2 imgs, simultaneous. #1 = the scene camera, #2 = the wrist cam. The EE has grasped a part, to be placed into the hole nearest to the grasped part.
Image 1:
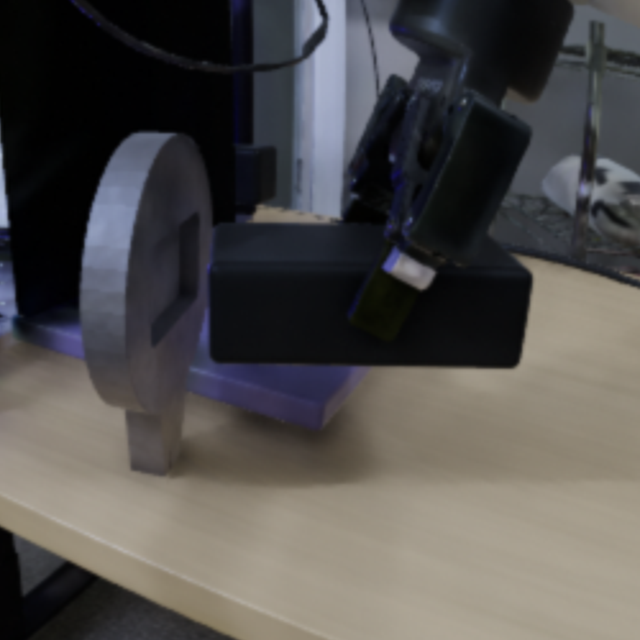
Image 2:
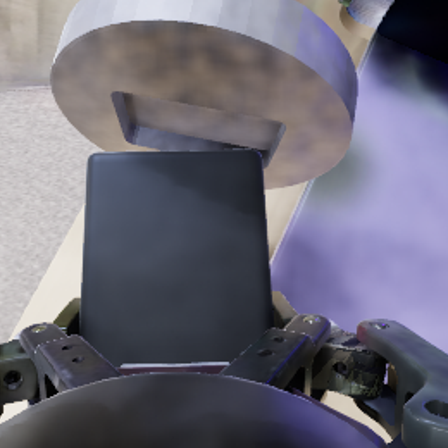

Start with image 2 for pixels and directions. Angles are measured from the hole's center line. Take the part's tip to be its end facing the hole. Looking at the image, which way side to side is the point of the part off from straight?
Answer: Left
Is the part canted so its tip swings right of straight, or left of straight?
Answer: Left
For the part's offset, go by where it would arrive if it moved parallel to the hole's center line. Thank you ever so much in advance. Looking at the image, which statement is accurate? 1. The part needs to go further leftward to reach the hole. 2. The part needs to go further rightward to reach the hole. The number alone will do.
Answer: 2
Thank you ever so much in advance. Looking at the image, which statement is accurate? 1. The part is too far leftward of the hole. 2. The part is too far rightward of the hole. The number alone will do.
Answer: 1
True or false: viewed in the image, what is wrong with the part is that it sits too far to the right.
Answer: False
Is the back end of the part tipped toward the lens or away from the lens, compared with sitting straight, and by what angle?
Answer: Toward the lens, 4°
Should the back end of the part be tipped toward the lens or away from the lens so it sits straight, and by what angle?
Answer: Away from the lens, 4°
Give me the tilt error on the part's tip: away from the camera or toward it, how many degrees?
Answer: Away from the camera, 4°
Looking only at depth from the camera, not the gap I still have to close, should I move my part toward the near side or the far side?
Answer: Toward the near side.
